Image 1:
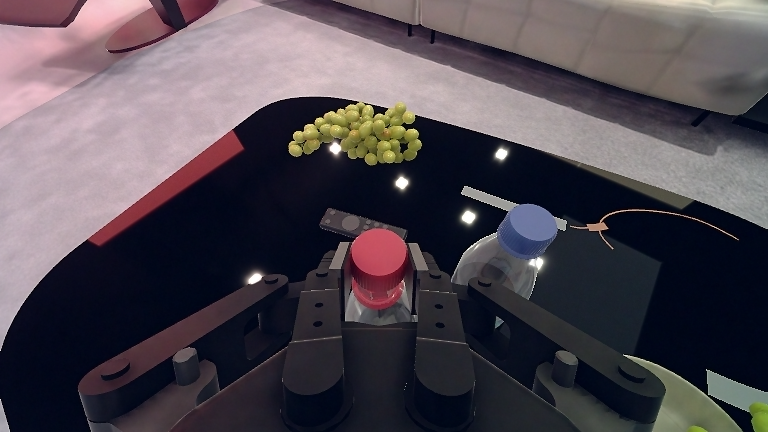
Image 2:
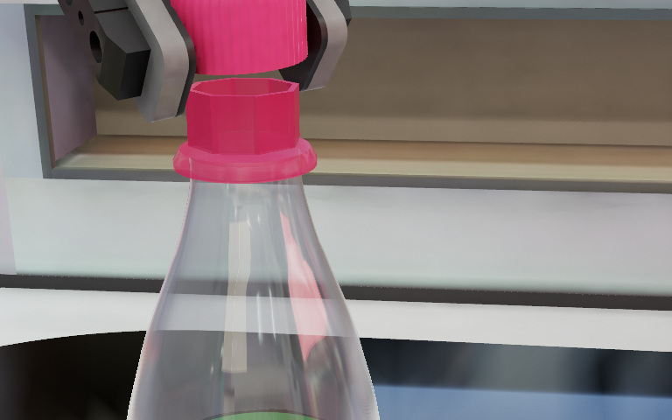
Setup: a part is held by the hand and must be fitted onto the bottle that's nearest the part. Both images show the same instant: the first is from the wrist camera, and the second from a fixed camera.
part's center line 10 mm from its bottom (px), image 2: (232, 9)
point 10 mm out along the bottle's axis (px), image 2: (241, 39)
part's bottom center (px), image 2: (236, 57)
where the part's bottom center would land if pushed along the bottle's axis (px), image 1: (379, 270)
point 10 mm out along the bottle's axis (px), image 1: (374, 264)
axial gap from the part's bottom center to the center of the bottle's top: 6.6 mm

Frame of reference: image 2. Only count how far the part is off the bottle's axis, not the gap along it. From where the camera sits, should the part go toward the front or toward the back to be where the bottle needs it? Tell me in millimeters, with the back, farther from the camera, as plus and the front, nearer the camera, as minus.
+1.5 mm

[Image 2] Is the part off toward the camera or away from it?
toward
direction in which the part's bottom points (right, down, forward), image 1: [-0.02, 0.61, 0.79]
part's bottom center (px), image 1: (378, 265)
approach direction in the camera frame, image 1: [0.05, 0.56, 0.83]
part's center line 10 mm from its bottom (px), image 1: (378, 256)

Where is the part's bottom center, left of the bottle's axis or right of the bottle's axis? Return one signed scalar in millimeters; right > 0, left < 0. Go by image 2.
-1.3

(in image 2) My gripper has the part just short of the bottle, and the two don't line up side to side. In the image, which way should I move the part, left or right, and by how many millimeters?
Right, 1.3 mm
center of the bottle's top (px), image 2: (243, 86)
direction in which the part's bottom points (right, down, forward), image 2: [0.02, 0.92, 0.40]

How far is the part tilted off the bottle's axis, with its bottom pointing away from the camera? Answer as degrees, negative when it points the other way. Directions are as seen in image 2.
5

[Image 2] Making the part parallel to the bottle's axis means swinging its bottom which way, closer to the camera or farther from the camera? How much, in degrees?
5 deg closer
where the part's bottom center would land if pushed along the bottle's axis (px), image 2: (237, 87)
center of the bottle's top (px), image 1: (376, 272)
